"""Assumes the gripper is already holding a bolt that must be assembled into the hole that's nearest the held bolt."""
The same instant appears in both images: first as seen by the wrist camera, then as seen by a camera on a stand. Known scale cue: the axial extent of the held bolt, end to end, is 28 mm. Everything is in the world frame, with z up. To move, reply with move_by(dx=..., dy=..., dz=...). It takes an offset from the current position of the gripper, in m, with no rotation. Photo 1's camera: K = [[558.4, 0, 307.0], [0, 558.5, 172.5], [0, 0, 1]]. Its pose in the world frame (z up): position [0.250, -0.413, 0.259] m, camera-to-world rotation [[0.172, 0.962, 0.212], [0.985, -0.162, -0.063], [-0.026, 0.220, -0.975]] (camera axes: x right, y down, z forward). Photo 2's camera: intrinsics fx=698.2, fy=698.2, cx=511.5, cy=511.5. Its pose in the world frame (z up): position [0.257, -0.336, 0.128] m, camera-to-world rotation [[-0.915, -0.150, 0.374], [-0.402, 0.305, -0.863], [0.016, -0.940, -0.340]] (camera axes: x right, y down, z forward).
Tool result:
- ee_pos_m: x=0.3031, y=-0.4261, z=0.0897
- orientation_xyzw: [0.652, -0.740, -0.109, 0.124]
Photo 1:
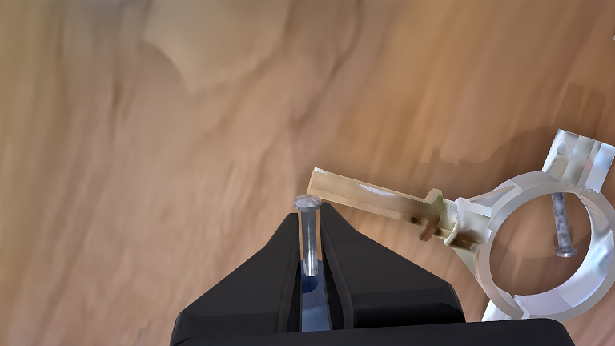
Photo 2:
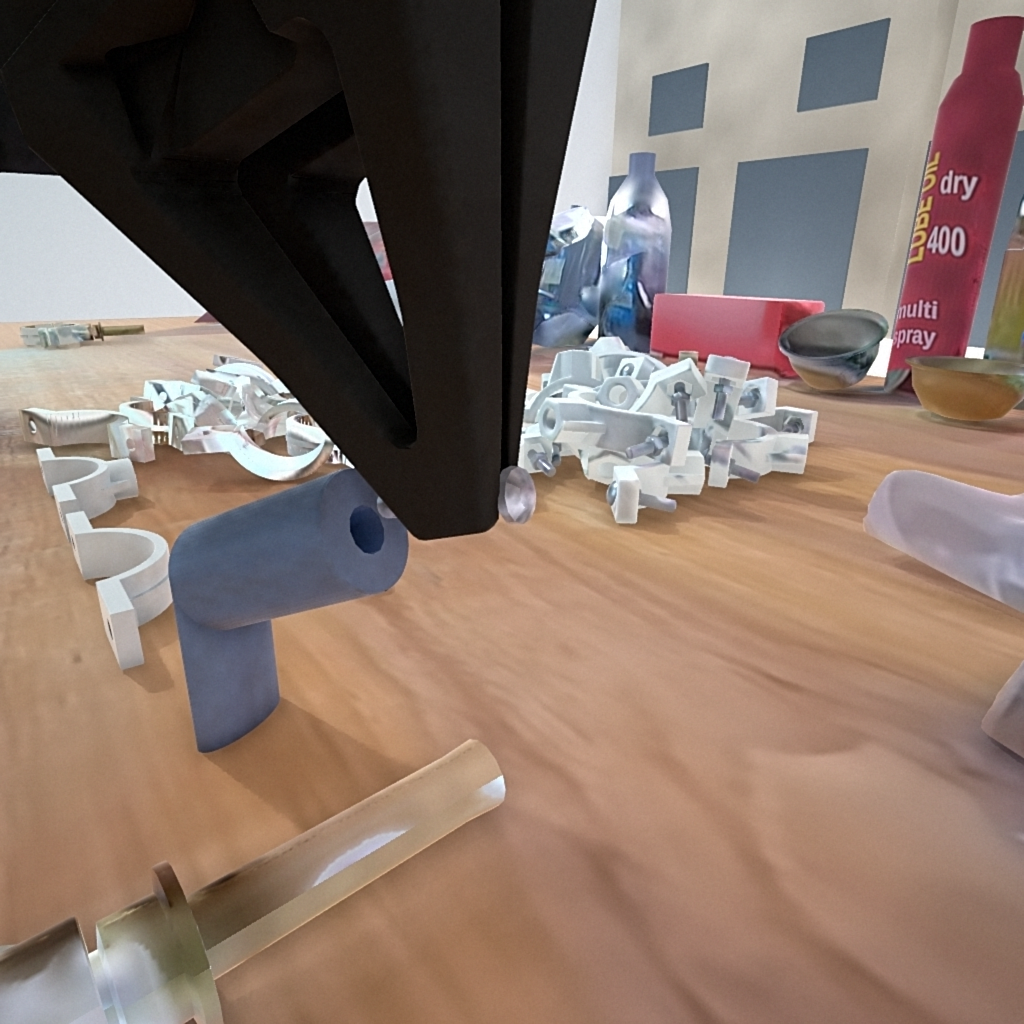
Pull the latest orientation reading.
[0.652, -0.740, -0.109, 0.124]

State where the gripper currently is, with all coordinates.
x=0.3031, y=-0.4261, z=0.0897

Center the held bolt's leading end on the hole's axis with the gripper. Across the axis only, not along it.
move_by(dx=-0.0014, dy=-0.0031, dz=-0.0033)
